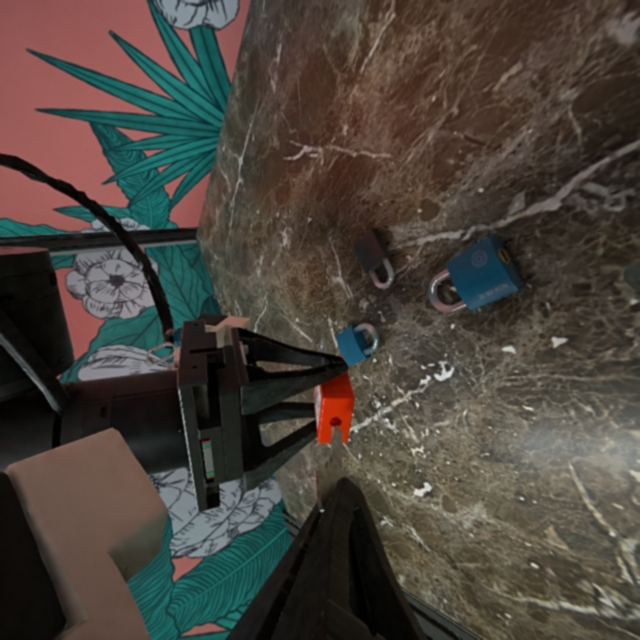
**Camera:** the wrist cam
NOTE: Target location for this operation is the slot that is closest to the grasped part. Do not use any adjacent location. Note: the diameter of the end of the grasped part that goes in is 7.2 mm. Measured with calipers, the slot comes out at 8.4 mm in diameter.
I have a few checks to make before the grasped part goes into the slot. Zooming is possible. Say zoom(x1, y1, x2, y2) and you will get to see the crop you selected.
zoom(290, 380, 390, 480)
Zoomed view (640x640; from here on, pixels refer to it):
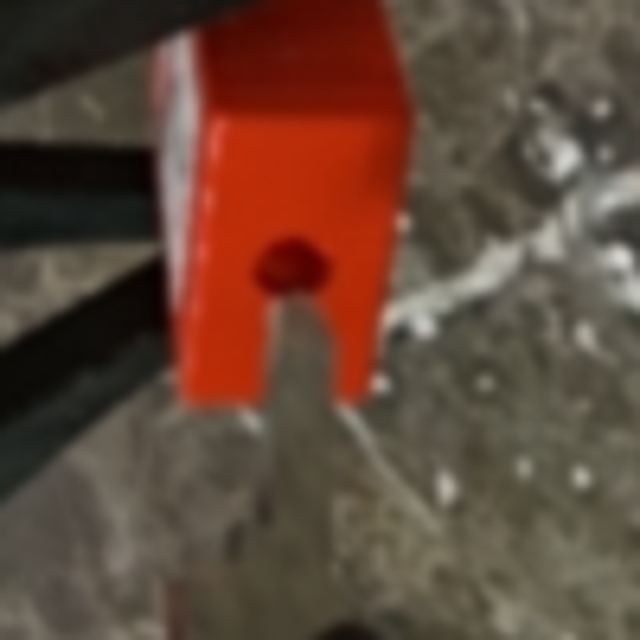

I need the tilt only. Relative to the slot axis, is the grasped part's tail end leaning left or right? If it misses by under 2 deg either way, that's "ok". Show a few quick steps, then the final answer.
Leading end at [303, 304]
30 mm back along its center line: [291, 573]
If it were straight, that would be at [357, 599]
The difference has a component of 60.3 px left
At about 12.83 px/mm, that's 60.3 / 12.83 = 4.7 mm
Its tail end leans asin(4.7 / 30) = 9° that way, so its leading end points right
Answer: Left

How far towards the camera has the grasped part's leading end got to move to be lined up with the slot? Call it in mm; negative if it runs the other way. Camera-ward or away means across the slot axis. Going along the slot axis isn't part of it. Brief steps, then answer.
Leading end at [303, 304], slot at [294, 268]
Gap along the axis ≈ 9.8 mm
Pushed straight in, it lands at [289, 226]
Its miss has a component of 42.3 px towards the camera
Scale that way ≈ 7.53 px/mm
Offset = 42.3 / 7.53 = 5.6 mm
Answer: -5.6

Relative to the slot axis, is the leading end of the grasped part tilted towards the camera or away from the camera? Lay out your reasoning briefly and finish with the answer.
Leading end at [303, 304]
30 mm back along its center line: [291, 573]
If it were straight, that would be at [357, 599]
The difference has a component of 31.2 px towards the camera
At about 8.37 px/mm, that's 31.2 / 8.37 = 3.7 mm
Its tail end leans asin(3.7 / 30) = 7° that way, so its leading end points away from the camera
Answer: Away
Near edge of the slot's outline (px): [289, 237]
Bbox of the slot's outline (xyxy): [252, 236, 336, 299]
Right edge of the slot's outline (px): [336, 260]
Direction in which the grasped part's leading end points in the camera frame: [0.09, -0.36, 0.93]
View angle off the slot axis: 46 deg
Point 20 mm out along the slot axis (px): [325, 438]
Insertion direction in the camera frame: [-0.09, -0.45, 0.89]
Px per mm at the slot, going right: 10.2
